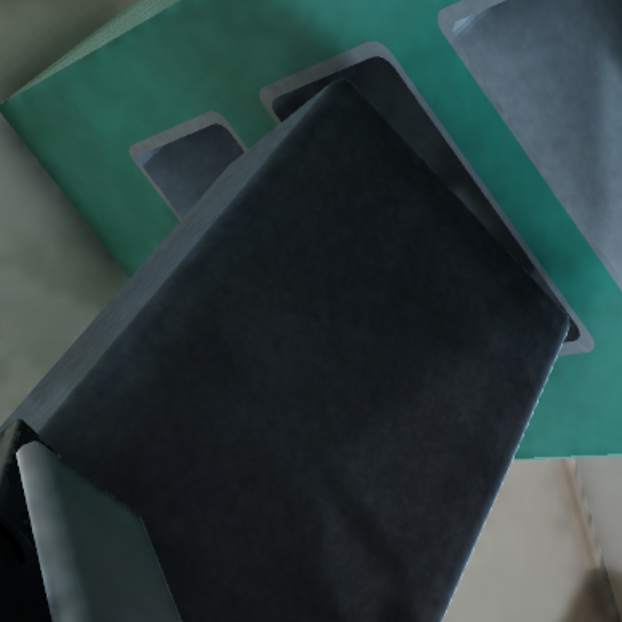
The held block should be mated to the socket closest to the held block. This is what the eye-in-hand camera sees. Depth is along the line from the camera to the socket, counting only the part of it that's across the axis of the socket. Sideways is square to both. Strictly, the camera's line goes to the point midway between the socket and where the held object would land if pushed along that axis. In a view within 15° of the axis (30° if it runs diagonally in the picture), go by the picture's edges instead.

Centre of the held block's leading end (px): [399, 239]
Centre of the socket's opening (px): [421, 216]
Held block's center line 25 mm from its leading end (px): [333, 342]
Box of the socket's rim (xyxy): [266, 52, 586, 357]
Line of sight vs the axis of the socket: 56 degrees
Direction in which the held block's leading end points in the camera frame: [0.37, -0.49, 0.79]
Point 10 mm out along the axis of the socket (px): [381, 258]
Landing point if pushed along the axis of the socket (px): [420, 217]
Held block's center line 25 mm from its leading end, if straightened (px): [294, 351]
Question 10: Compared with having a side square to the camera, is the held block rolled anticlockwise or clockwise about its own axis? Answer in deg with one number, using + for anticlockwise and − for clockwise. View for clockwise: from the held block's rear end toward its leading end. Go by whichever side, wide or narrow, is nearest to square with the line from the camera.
-18
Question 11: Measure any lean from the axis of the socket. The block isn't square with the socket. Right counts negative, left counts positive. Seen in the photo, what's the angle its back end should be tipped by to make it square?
7°
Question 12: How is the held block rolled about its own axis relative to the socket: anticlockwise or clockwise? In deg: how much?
8 degrees anticlockwise
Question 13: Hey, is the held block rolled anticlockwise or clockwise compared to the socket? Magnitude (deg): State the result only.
8 degrees anticlockwise
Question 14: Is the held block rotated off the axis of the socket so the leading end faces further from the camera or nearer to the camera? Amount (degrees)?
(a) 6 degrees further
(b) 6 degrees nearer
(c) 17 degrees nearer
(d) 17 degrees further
d
